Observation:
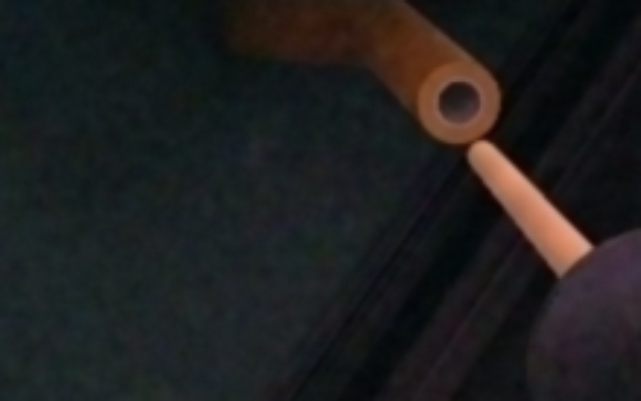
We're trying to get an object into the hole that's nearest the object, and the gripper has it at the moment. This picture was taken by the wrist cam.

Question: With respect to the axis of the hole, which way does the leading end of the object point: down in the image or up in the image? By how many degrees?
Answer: 0.3° up
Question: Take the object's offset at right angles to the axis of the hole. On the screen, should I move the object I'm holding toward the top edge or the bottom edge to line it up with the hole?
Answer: top
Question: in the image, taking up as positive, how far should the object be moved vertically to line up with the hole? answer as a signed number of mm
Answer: +4.3 mm
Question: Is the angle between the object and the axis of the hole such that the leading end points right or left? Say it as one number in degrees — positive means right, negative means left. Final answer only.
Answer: 0.9
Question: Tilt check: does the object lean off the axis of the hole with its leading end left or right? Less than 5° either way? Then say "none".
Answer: none
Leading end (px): [480, 153]
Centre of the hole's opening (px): [459, 102]
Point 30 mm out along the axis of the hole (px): [513, 154]
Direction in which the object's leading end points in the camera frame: [-0.27, -0.26, 0.93]
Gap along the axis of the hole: 10.5 mm
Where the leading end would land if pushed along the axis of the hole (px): [463, 135]
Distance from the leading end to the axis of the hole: 4.3 mm
